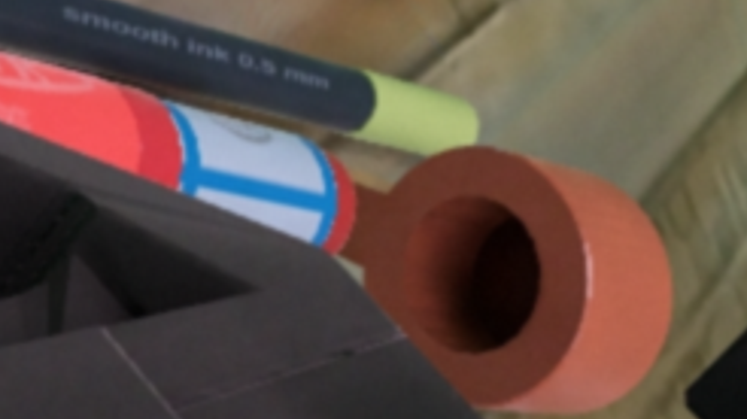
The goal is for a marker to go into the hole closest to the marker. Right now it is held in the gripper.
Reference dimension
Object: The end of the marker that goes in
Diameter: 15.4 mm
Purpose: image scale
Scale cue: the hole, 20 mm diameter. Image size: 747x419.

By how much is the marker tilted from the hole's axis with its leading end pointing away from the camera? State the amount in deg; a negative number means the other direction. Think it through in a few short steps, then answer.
If it were straight, the marker would be seen about 36° from end-on
It's seen about 37° from end-on
Its back end leans 37 - 36 = 1° farther from the camera, so its leading end points closer to the camera
=> -1
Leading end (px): [310, 207]
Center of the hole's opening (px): [469, 273]
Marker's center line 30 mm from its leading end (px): [141, 171]
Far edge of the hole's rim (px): [403, 261]
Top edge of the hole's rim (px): [479, 195]
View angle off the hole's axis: 31°
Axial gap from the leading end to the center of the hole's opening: 36.0 mm
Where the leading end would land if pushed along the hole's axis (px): [474, 239]
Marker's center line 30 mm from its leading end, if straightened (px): [141, 175]
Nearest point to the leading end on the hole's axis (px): [304, 246]
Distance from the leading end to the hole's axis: 4.5 mm
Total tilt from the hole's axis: 1°
